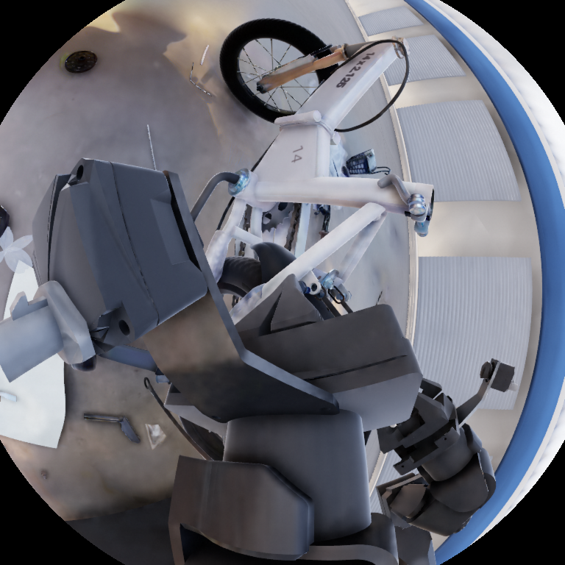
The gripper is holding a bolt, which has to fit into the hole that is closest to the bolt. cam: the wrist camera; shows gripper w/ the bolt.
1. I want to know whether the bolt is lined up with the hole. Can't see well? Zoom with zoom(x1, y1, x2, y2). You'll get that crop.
zoom(260, 230, 360, 330)
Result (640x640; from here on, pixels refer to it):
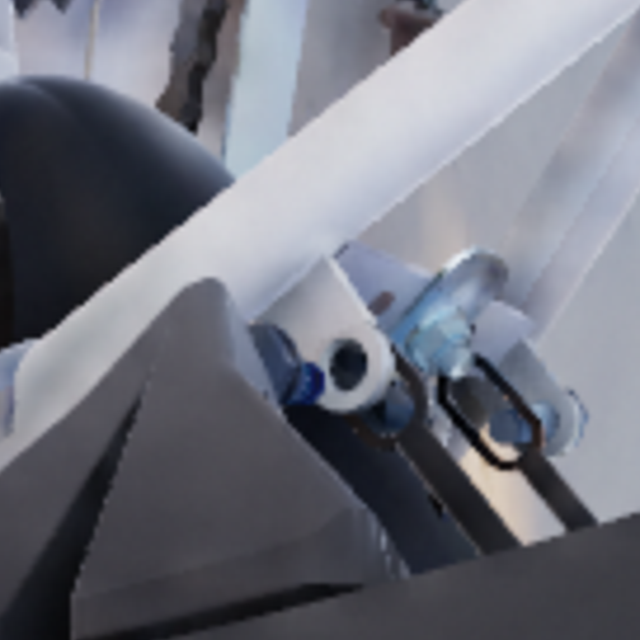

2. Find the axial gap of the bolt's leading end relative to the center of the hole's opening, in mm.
2.9 mm

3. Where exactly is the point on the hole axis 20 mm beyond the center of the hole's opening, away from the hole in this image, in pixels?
[261, 342]

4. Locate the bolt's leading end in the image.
[305, 383]

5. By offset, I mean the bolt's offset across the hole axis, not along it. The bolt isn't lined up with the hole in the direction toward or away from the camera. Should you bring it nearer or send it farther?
Nearer

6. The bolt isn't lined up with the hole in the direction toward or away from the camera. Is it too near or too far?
Too far

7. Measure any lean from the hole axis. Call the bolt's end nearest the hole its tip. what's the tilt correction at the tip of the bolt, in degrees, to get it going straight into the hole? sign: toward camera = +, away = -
+10.8°

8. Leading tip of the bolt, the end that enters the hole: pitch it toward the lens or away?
Toward the lens

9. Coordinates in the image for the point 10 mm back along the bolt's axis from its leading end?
[277, 376]

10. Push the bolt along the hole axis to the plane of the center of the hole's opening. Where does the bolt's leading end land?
[316, 385]

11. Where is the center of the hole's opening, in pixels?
[343, 365]

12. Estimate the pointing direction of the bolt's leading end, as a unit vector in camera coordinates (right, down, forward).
[0.45, 0.12, 0.89]

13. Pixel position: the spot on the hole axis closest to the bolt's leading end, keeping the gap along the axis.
[332, 362]

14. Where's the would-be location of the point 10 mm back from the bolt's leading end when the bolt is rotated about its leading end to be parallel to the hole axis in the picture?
[264, 373]

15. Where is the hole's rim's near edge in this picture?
[366, 371]

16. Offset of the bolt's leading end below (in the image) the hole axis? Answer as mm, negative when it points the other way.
3.5
